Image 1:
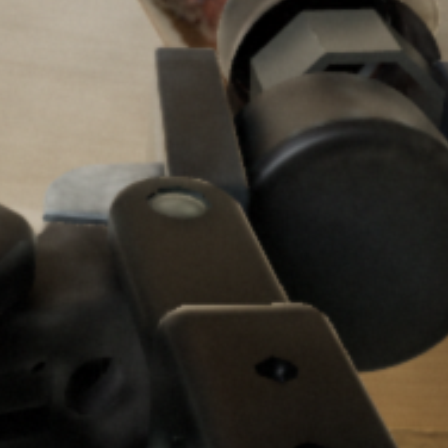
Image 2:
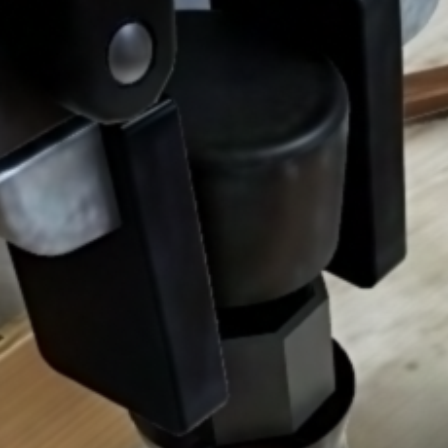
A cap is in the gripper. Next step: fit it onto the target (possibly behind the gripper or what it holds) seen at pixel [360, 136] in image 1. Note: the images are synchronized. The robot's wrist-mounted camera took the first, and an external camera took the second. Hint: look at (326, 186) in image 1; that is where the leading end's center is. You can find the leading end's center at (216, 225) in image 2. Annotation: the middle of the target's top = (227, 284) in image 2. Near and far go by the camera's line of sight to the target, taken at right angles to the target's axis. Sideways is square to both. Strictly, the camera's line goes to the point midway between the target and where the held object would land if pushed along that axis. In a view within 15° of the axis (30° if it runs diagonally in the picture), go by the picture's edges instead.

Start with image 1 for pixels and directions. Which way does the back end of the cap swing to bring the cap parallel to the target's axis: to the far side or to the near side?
far side
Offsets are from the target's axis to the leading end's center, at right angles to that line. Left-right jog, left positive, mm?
-5.8 mm
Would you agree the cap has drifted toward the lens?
No
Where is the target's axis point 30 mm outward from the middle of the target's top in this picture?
(432, 269)
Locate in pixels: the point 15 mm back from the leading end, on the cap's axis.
(353, 240)
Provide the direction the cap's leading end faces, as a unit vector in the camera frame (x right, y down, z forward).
[0.01, -0.25, 0.97]
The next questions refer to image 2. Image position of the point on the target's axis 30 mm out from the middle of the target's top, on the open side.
(190, 28)
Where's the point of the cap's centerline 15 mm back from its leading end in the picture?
(210, 107)
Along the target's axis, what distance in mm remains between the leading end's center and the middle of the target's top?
3.4 mm
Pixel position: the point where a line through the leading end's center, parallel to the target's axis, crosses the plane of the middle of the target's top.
(220, 250)
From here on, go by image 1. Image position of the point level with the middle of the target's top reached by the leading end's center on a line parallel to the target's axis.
(320, 172)
